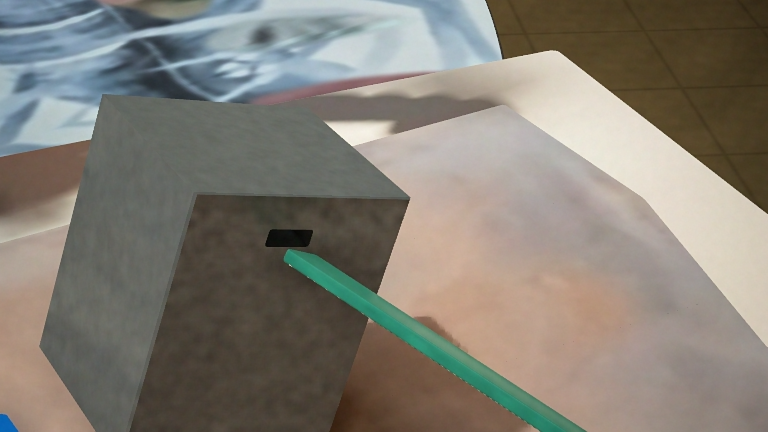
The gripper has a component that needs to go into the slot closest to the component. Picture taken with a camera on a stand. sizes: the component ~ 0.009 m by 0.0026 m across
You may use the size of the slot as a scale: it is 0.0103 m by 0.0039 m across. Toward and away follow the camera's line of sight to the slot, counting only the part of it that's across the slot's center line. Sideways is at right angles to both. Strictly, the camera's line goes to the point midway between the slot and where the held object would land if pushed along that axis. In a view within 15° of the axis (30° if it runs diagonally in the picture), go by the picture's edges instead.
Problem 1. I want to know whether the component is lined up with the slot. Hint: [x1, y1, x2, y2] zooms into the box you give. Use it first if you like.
[240, 190, 410, 360]
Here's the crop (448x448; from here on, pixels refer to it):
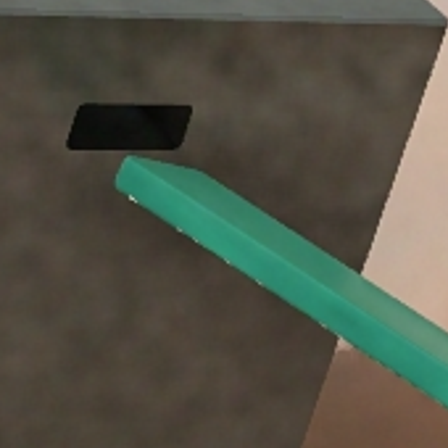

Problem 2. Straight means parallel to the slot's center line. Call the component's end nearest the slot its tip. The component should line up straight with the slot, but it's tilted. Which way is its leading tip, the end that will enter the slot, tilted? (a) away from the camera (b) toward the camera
b

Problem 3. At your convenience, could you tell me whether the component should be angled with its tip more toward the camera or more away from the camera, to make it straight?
Away

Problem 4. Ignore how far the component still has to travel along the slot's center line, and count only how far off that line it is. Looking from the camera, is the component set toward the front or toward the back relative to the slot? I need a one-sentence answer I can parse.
It is set toward the back.

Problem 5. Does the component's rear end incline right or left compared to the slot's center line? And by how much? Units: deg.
right, 10°

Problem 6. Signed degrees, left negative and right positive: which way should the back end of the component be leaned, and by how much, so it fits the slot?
-10°

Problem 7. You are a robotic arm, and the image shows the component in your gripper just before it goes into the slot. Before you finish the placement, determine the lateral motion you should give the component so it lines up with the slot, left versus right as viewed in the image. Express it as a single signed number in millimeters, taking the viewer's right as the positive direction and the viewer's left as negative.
+1.3 mm

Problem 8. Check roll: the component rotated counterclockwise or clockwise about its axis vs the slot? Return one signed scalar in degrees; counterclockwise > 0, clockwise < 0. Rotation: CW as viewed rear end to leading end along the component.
-15

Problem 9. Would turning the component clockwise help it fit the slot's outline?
No.
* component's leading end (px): (150, 174)
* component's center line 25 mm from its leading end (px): (395, 335)
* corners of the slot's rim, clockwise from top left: (78, 103), (194, 104), (180, 149), (64, 149)
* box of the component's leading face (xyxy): [105, 151, 194, 196]
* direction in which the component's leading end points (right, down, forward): [-0.71, -0.43, 0.55]
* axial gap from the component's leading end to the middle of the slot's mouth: 3.8 mm
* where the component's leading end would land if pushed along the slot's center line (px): (125, 148)
